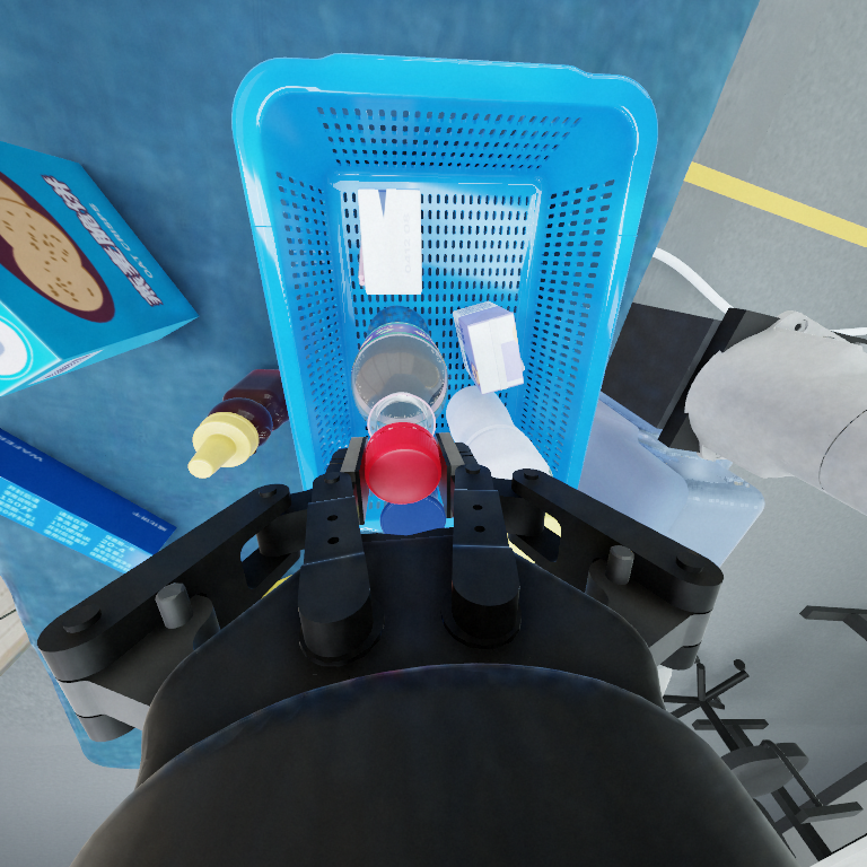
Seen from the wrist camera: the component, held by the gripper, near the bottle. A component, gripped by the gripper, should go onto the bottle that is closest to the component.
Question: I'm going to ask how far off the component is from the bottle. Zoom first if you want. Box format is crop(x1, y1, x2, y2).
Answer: crop(330, 390, 450, 510)
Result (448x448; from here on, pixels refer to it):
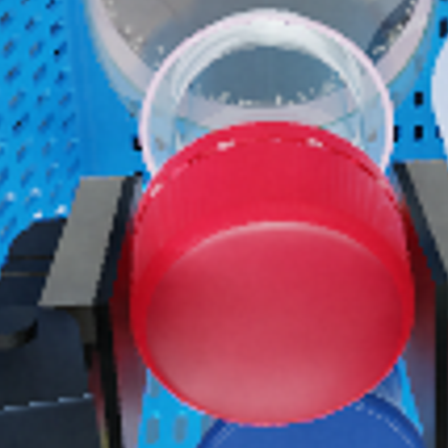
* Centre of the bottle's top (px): (270, 193)
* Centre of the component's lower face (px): (268, 235)
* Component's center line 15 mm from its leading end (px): (275, 316)
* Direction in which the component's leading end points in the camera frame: [-0.12, -0.53, 0.84]
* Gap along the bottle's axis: 8 mm
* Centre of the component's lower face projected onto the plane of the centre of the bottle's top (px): (267, 203)
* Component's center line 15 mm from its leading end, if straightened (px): (271, 306)
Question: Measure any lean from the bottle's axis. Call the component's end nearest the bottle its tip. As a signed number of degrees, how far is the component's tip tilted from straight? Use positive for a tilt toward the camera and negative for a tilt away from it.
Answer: +5°
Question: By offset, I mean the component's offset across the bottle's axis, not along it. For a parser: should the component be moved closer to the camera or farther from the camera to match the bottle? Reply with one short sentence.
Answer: It should be moved closer to the camera.
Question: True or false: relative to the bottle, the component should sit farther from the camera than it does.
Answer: False
